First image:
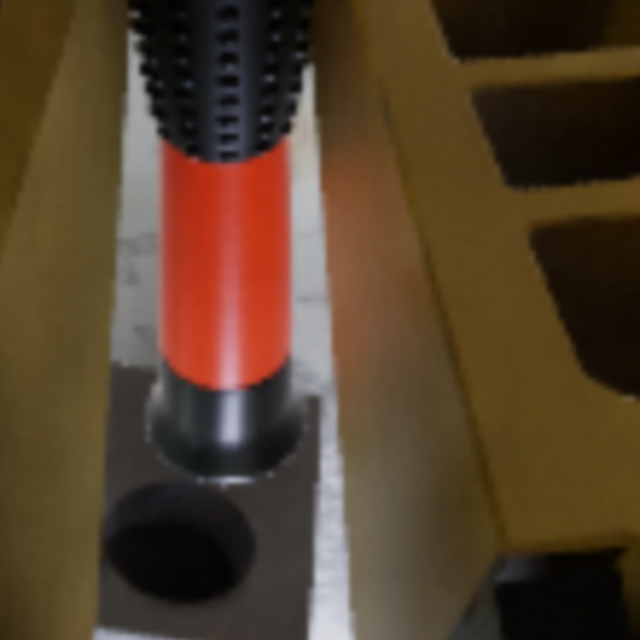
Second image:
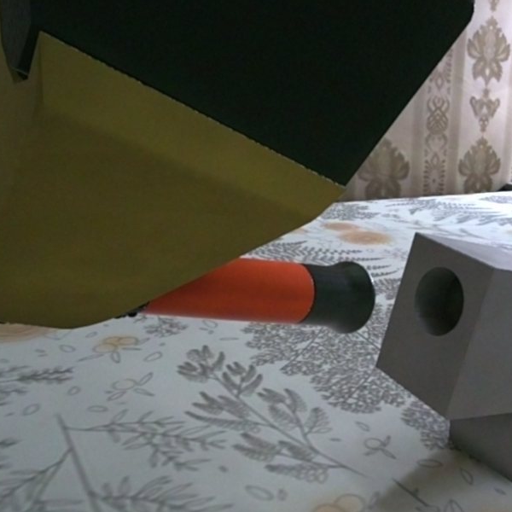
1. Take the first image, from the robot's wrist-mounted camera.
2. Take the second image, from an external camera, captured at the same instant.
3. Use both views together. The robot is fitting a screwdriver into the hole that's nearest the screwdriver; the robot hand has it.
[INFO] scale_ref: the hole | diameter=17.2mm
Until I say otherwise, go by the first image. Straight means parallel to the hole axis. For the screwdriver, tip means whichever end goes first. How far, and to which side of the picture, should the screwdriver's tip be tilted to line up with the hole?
10° to the left

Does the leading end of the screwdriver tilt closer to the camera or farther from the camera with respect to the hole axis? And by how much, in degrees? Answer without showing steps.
6° farther

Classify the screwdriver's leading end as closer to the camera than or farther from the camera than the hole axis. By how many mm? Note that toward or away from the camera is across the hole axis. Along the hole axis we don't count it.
0.9 mm farther

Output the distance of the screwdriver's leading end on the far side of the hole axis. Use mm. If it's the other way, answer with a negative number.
0.9
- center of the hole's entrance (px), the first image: [179, 540]
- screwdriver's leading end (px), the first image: [226, 423]
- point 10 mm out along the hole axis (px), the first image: [195, 502]
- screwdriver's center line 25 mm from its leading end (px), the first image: [225, 288]
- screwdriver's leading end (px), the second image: [351, 297]
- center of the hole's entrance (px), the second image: [438, 301]
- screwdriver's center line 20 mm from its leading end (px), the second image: [280, 292]
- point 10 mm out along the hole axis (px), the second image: [408, 299]
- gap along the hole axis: 26.4 mm
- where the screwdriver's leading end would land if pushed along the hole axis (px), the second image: [436, 304]
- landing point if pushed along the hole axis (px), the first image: [182, 535]

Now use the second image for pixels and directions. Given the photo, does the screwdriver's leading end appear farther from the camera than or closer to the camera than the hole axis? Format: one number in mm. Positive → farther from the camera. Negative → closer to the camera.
0.5

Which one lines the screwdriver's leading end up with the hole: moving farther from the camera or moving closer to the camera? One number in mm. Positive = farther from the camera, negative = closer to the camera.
-0.5
